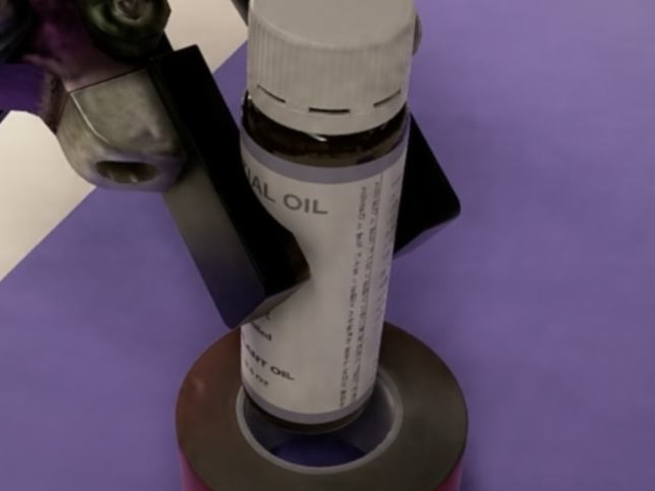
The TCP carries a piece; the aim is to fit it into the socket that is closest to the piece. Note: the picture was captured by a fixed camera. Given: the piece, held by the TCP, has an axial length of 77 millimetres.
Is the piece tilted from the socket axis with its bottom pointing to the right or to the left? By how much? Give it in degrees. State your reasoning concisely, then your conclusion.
Bottom at [307, 384]
50 mm back along its center line: [322, 164]
If it were straight, that would be at [309, 152]
The difference has a component of 12.5 px to the right
At about 6.89 px/mm, that's 12.5 / 6.89 = 1.8 mm
Its back end leans asin(1.8 / 50) = 2° that way, so its bottom points to the left
So: 2° left
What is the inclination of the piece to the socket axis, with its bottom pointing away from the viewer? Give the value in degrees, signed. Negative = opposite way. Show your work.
Bottom at [307, 384]
50 mm back along its center line: [322, 164]
If it were straight, that would be at [309, 152]
The difference has a component of 11.3 px toward the viewer
At about 4.01 px/mm, that's 11.3 / 4.01 = 2.8 mm
Its back end leans asin(2.8 / 50) = 3° that way, so its bottom points away from the viewer
So: 3
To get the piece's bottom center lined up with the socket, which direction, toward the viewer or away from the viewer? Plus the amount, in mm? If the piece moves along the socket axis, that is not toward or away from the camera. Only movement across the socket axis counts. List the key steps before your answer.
Bottom at [307, 384], socket at [318, 405]
Gap along the axis ≈ 2.5 mm
Pushed straight in, it lands at [307, 393]
Its miss has a component of 11.5 px away from the viewer
Scale that way ≈ 4.22 px/mm
Offset = 11.5 / 4.22 = 2.7 mm
So: 2.7 mm toward
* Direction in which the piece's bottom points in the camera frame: [-0.04, 0.71, 0.71]
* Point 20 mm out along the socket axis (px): [319, 324]
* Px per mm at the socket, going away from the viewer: 4.3
